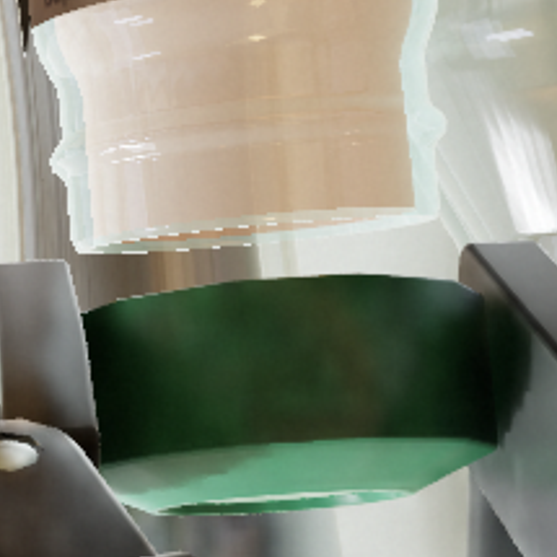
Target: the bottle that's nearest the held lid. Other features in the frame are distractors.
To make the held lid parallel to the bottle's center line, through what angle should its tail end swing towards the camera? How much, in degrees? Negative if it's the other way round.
-10
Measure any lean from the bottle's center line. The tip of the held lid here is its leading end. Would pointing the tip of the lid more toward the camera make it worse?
No
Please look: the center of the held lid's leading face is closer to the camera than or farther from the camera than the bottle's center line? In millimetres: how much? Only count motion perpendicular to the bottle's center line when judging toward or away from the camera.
Hard to tell from this view: probably between 13 mm closer and 6 mm farther. I'd look again from closer, or from another side.
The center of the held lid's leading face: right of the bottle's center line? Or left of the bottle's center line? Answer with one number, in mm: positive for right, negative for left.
0
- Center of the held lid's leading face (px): (262, 319)
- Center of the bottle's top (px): (253, 236)
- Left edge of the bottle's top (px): (71, 252)
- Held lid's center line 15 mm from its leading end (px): (277, 476)
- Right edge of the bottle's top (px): (441, 219)
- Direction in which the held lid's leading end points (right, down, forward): [-0.06, -0.97, 0.23]
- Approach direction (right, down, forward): [-0.08, -0.99, 0.07]
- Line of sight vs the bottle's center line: 87°
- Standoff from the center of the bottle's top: 8 mm
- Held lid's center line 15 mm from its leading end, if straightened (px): (276, 476)
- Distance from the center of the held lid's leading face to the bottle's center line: 0 mm
